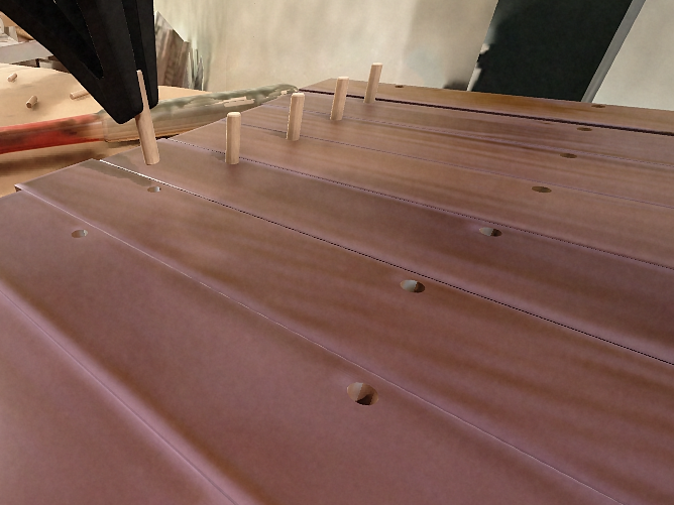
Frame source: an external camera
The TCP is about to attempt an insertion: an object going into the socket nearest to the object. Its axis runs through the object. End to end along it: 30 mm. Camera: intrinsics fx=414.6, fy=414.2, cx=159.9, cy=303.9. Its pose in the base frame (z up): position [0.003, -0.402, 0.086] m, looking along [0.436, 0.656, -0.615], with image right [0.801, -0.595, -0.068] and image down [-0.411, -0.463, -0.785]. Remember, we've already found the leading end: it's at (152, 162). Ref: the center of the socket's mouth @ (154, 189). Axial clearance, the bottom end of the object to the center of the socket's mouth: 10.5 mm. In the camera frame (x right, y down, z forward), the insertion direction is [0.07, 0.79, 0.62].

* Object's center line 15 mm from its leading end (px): (143, 120)
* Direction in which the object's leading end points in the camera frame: [0.20, 0.79, 0.58]
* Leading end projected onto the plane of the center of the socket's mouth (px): (154, 190)

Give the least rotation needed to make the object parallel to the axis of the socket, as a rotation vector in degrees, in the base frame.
[6, 5, 0]

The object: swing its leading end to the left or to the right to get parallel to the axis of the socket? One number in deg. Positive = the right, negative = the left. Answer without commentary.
-7.5

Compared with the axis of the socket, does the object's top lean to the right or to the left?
Left

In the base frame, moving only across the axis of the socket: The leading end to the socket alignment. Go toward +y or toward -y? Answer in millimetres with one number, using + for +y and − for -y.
1

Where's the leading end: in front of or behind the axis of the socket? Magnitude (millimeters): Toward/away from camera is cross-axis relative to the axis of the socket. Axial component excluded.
In front, 1 mm

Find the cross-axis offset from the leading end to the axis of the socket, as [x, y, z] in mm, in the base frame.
[0.2, 0.8, 0.0]

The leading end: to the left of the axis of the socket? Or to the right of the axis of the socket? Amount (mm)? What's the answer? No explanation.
0 mm
